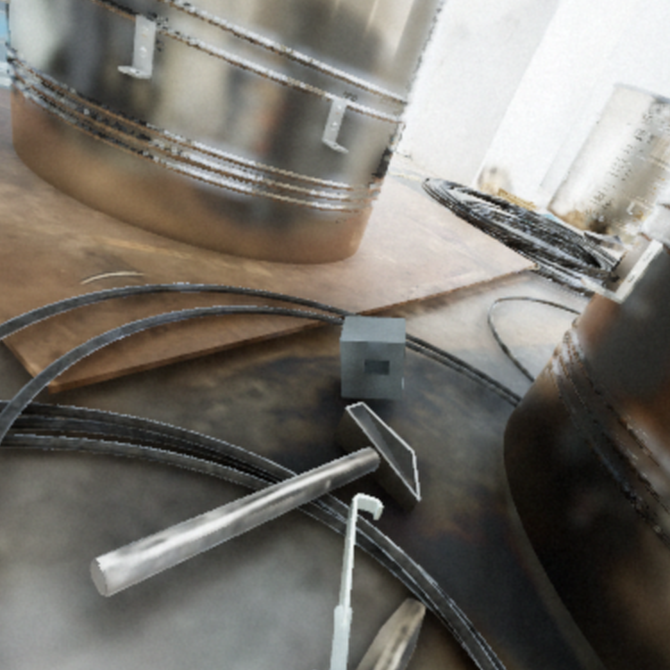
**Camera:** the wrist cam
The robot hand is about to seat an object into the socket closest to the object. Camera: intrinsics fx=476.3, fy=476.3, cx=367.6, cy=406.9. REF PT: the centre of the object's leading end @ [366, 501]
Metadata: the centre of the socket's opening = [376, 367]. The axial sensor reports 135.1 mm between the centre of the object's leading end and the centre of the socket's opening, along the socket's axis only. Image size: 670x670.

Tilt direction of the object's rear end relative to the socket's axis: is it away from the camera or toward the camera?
Toward
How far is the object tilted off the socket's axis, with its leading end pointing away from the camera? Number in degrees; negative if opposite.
+4.3
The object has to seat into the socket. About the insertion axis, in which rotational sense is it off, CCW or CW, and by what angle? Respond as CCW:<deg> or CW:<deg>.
CW:17.7
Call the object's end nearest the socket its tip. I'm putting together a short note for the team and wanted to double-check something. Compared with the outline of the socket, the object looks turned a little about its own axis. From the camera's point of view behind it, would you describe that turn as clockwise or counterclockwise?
Clockwise
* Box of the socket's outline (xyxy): [363, 359, 389, 374]
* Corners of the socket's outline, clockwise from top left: [363, 359], [389, 360], [388, 374], [363, 373]
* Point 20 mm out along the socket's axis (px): [375, 381]
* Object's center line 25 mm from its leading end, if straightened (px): [362, 542]
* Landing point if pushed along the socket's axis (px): [377, 365]
